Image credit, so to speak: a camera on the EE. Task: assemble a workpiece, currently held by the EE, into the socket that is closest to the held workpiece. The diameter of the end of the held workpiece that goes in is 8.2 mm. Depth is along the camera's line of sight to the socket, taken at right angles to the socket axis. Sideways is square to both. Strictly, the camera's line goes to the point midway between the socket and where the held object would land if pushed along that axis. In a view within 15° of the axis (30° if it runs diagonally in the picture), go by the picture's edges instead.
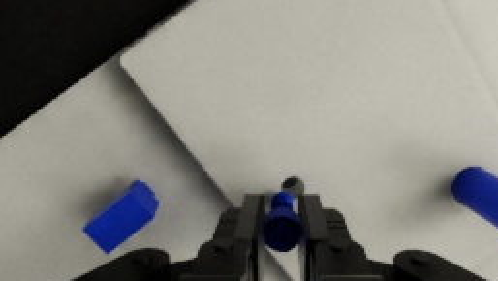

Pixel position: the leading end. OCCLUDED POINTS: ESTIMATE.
[282, 201]

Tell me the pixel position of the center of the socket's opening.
[292, 188]

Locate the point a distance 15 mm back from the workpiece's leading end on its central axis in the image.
[282, 217]

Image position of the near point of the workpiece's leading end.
[278, 192]

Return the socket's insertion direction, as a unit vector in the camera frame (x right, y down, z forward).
[-0.13, -0.24, 0.96]

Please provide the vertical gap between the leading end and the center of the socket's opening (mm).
1

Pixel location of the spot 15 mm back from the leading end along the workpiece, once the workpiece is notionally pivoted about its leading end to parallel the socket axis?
[287, 216]

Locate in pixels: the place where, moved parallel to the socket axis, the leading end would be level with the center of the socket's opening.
[281, 200]

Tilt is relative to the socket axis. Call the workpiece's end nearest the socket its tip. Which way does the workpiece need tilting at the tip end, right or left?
Left

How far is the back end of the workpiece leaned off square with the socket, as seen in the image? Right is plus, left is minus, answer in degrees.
-8°

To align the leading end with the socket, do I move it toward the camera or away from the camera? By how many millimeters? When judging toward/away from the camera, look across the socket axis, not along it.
3 mm toward
